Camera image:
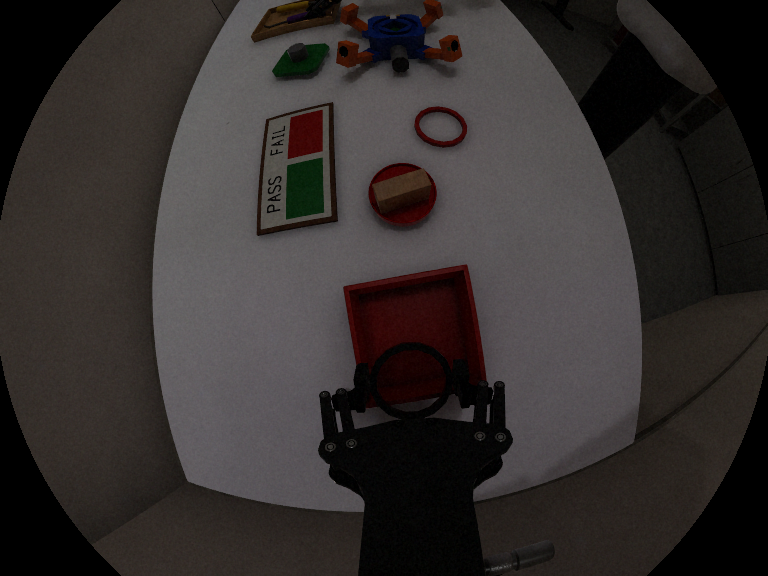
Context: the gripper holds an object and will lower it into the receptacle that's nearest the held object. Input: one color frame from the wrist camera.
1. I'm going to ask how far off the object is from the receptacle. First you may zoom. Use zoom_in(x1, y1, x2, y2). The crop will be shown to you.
zoom_in(200, 220, 510, 530)
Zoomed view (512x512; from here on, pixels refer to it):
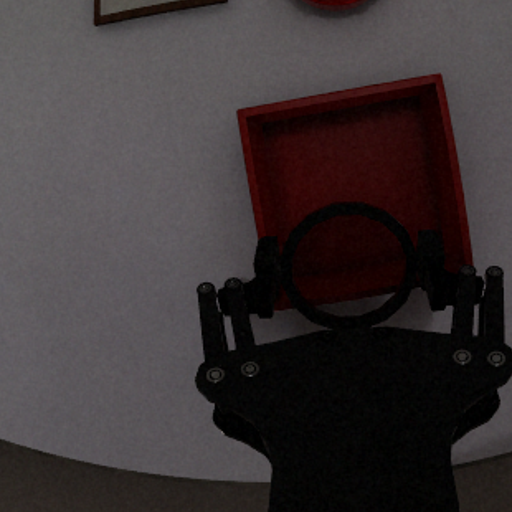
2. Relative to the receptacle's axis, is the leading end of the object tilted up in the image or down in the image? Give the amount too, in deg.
Hard to tell from this view: somewhere between 20° up and 8° down. A closer look or another angle would help.
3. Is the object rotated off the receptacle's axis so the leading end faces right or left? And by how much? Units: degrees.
Hard to tell from this view: probably between 22° left and 7° right. A closer look or another angle would help.
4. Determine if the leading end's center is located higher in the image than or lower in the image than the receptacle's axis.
lower
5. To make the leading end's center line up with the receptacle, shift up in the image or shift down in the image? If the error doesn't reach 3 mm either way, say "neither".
up
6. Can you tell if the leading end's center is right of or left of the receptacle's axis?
left
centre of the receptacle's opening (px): (358, 196)
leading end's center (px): (348, 266)
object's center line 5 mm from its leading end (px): (349, 270)
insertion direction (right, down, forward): [0.07, 0.09, 0.99]
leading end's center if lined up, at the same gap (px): (358, 197)
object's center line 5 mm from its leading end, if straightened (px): (349, 269)
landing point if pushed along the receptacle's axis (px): (348, 263)
